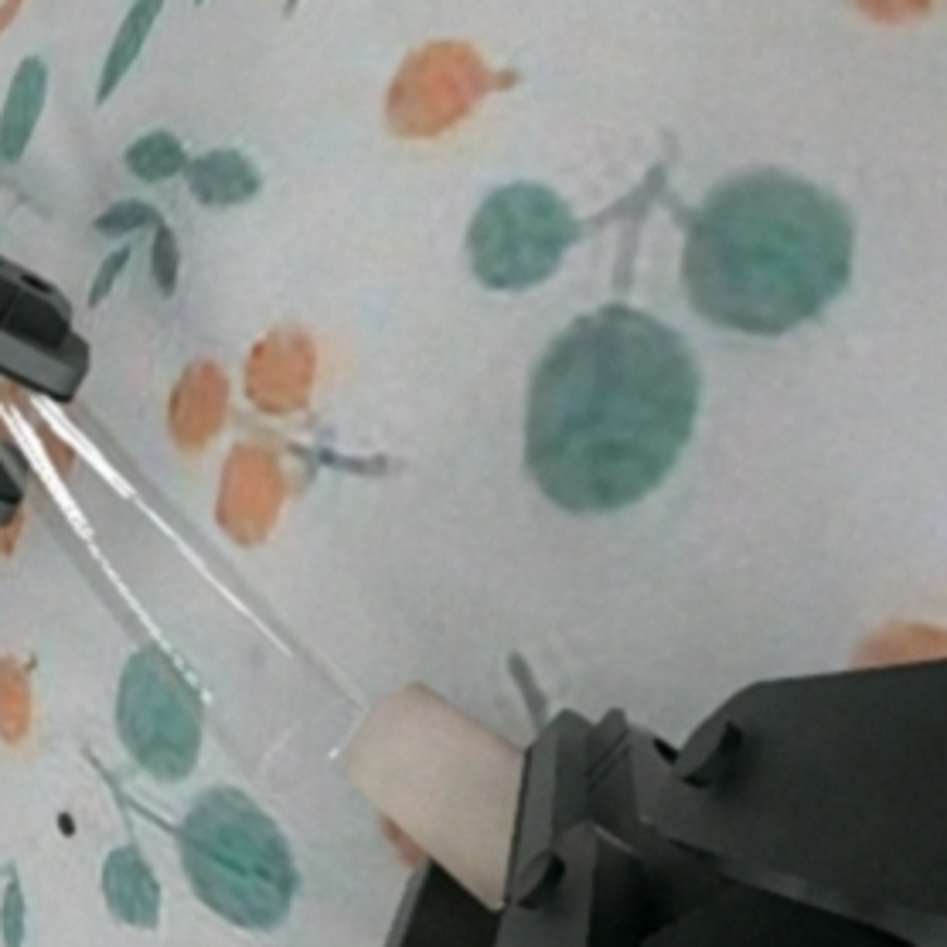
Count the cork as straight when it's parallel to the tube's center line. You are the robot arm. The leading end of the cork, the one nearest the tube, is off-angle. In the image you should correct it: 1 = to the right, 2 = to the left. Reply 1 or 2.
1
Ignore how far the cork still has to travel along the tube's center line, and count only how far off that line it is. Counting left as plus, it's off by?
-8.4 mm
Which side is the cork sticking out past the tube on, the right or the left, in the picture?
right
